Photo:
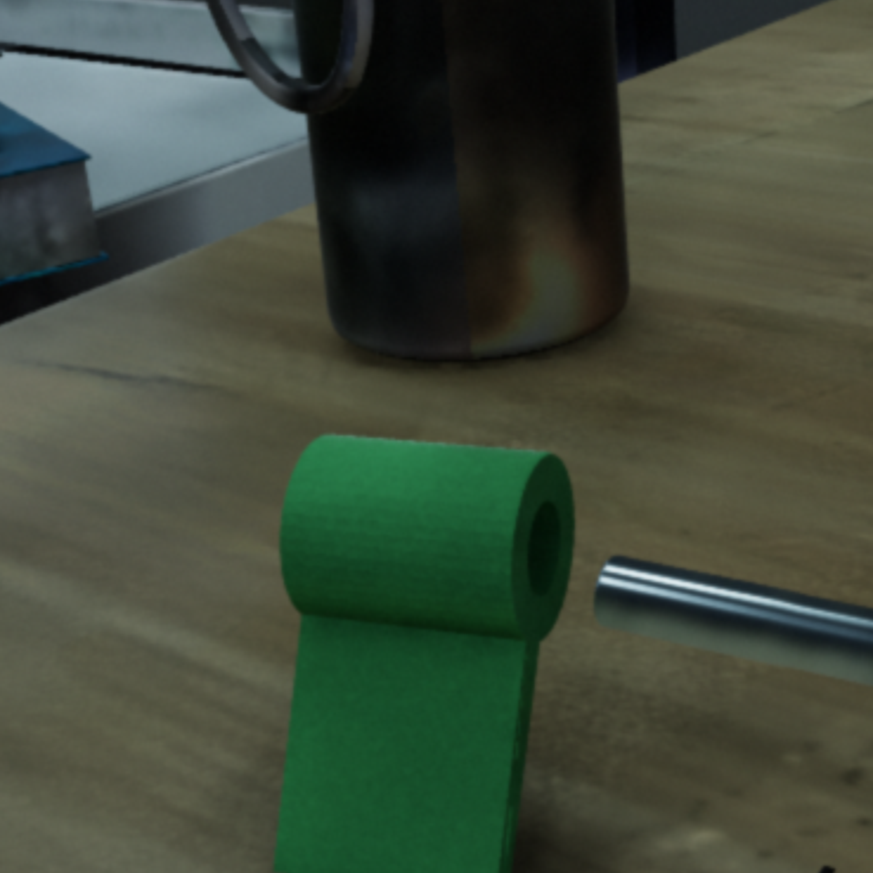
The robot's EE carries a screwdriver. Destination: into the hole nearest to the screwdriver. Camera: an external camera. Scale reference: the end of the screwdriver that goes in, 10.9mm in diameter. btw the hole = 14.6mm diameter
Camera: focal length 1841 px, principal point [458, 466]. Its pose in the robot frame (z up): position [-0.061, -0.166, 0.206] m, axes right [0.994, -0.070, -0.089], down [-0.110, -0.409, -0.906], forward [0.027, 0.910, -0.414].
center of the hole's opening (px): [544, 548]
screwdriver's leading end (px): [607, 590]
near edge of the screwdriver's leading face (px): [594, 588]
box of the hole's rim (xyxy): [527, 500, 560, 596]
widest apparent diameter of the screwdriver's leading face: 73 px
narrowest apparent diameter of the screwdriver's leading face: 27 px
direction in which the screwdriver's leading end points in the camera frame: [-0.87, -0.16, 0.46]
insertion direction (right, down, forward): [-0.93, -0.08, 0.37]
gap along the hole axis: 10.4 mm
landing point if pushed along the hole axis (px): [541, 583]
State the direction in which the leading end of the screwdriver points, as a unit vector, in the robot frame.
[-0.84, 0.54, 0.04]
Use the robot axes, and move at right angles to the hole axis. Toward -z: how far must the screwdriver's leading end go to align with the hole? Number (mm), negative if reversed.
-4.7
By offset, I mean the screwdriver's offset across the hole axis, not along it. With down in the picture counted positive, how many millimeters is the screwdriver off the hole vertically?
5.2 mm
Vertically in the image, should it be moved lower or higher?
Higher
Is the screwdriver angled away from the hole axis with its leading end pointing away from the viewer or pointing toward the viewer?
away
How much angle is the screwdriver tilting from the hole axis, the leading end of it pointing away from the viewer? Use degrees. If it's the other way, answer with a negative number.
5
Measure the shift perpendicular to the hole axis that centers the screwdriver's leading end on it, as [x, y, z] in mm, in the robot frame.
[1.0, 2.1, 4.7]
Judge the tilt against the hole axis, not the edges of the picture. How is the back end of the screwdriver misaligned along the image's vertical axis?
Tilted down
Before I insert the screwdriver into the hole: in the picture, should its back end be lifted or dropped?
Lifted
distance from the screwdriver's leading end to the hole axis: 5.2 mm
